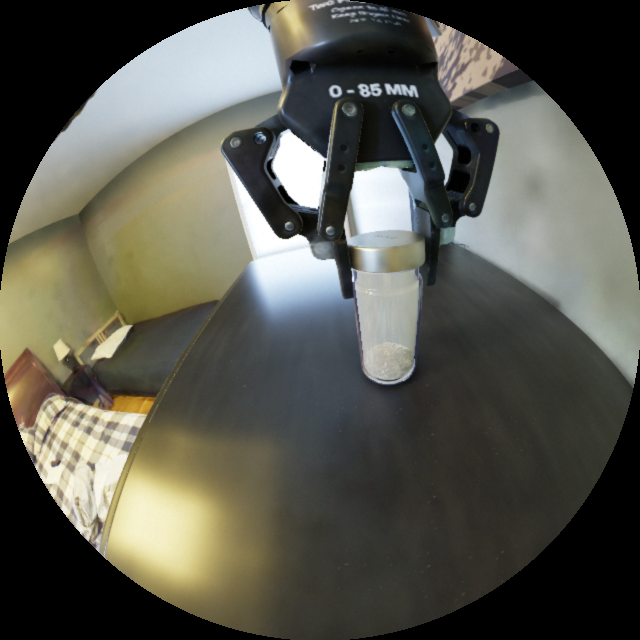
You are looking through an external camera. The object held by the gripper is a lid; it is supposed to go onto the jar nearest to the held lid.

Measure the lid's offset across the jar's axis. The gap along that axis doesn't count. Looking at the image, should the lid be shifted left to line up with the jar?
Yes

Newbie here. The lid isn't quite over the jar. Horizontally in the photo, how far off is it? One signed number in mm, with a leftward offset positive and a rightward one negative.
-1.0 mm
